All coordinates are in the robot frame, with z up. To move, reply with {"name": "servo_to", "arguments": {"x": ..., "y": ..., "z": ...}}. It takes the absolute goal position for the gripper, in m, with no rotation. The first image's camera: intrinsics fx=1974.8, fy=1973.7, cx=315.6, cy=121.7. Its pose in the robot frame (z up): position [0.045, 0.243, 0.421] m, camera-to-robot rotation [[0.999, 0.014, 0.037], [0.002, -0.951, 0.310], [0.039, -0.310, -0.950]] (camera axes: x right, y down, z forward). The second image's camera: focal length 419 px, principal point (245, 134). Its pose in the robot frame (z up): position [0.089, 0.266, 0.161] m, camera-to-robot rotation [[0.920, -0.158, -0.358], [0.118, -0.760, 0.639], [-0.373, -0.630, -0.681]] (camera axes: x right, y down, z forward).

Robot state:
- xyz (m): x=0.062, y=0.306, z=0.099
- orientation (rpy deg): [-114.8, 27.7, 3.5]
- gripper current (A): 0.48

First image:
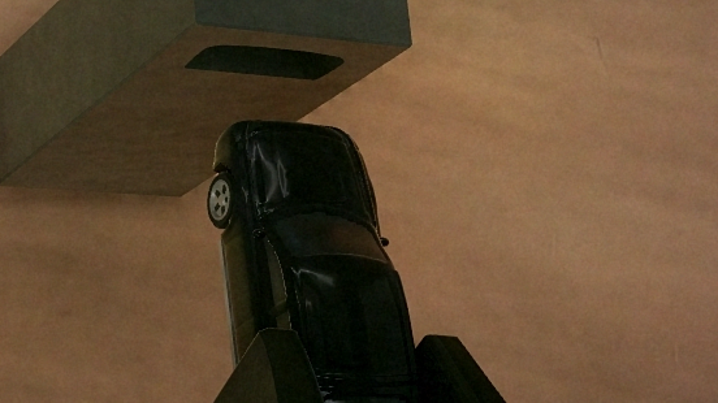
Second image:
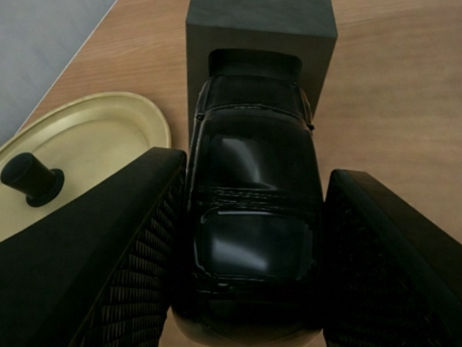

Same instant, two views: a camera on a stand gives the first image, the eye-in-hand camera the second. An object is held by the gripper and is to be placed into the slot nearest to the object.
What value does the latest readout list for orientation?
[-114.8, 27.7, 3.5]
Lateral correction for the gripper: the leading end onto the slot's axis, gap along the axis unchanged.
{"name": "servo_to", "arguments": {"x": 0.060, "y": 0.306, "z": 0.094}}
